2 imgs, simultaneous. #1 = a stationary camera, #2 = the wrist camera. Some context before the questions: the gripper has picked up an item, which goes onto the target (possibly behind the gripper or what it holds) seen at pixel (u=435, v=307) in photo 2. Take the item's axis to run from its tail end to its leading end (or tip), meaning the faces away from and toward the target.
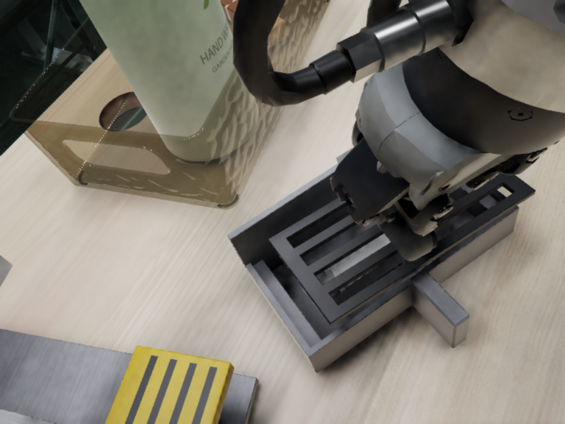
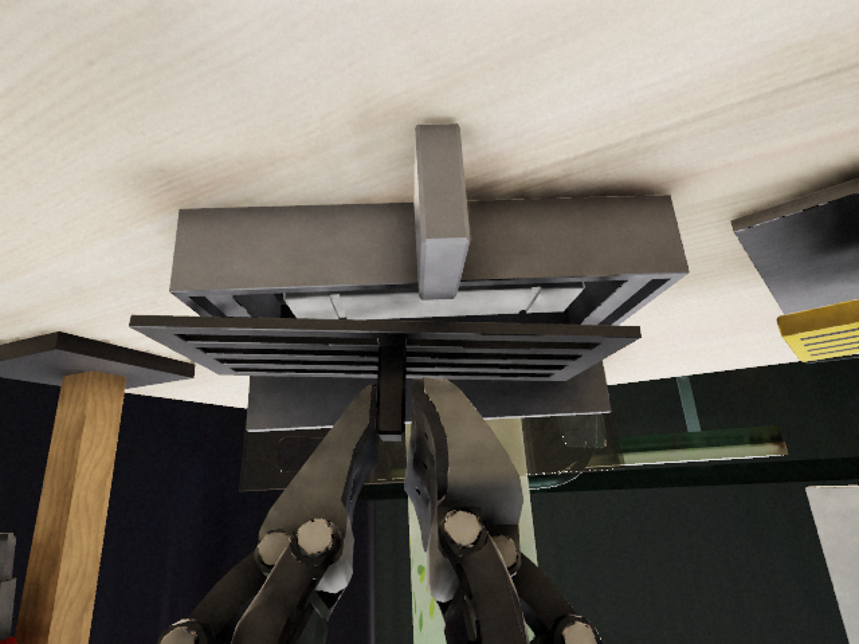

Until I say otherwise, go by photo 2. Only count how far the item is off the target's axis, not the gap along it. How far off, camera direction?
3.2 mm too close to the camera.
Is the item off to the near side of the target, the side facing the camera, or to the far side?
near
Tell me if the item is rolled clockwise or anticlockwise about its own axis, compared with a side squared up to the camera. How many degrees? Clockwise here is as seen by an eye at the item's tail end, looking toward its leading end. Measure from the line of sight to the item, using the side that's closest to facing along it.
Anticlockwise, 2°
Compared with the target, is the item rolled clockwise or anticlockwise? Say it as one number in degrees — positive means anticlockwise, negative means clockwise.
-1
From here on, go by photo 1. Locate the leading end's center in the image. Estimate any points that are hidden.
[399, 218]
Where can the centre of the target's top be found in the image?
[377, 244]
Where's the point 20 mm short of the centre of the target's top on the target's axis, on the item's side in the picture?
[374, 224]
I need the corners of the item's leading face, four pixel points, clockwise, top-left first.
[268, 242], [453, 133], [534, 194], [331, 326]
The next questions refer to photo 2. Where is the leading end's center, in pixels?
[394, 349]
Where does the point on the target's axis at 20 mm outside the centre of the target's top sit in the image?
[439, 365]
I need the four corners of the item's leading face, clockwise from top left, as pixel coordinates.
[130, 314], [640, 325], [565, 372], [220, 366]
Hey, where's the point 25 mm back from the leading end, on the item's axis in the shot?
[391, 429]
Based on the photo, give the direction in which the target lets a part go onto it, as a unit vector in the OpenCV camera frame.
[-0.06, -0.95, 0.31]
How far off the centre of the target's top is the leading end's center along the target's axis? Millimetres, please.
14.9 mm
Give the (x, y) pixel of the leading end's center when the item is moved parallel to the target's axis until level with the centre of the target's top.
[392, 305]
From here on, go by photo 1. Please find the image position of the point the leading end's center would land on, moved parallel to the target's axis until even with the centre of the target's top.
[400, 233]
